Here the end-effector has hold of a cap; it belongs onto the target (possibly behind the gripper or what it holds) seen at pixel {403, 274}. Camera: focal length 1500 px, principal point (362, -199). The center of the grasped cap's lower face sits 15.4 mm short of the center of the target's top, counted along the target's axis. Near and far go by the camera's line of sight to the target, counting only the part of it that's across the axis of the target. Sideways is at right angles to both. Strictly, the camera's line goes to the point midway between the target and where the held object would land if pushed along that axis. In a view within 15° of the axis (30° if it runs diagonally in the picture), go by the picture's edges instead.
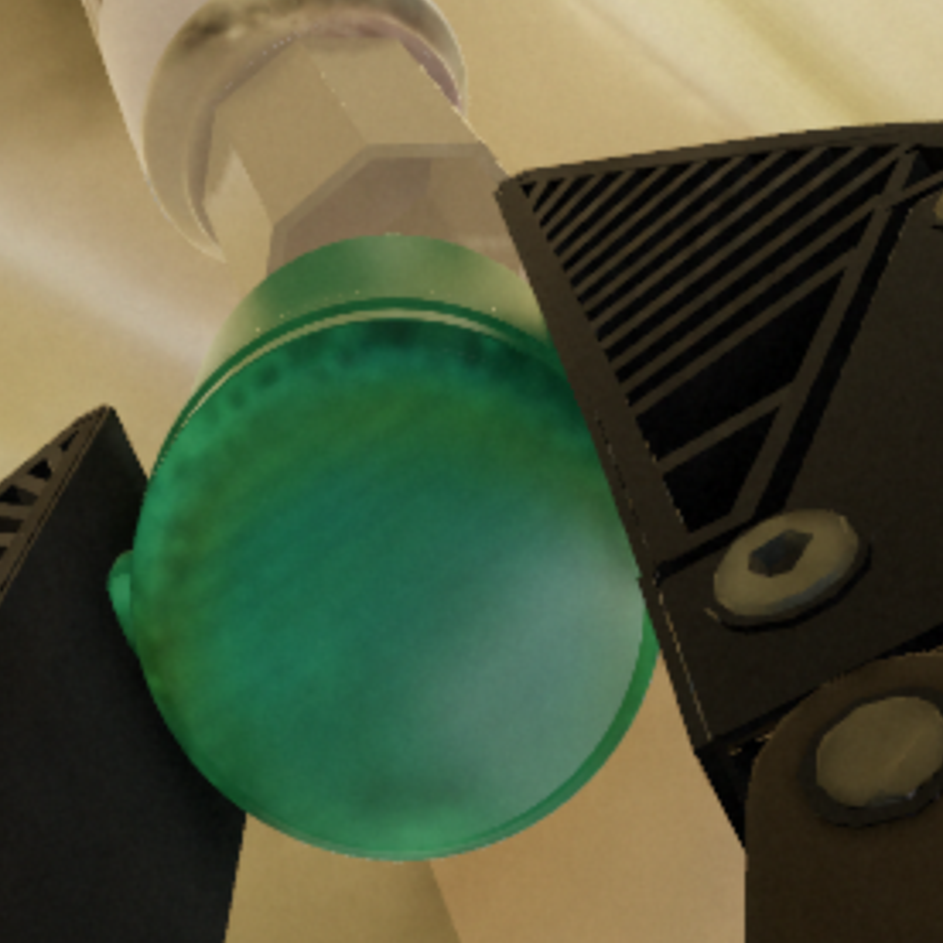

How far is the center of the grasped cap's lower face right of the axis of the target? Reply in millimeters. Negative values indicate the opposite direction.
-7.4
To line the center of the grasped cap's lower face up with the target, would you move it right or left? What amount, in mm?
right, 7.4 mm
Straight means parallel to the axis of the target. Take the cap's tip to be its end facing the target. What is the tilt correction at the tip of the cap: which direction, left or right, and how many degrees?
Left, 8°
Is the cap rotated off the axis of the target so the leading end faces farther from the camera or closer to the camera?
farther
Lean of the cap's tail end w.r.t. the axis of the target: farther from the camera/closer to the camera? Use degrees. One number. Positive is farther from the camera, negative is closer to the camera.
-25
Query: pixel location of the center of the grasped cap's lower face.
(393, 439)
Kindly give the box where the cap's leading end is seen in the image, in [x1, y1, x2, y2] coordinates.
[187, 232, 601, 648]
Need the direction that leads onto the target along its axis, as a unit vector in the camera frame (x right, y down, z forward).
[-0.31, -0.27, 0.91]
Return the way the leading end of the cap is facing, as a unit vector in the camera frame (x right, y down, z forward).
[0.02, 0.04, 1.00]
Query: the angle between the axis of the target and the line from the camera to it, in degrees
39 degrees
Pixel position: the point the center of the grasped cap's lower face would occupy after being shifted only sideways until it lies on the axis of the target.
(467, 379)
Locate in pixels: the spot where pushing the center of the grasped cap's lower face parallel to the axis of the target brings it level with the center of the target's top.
(337, 326)
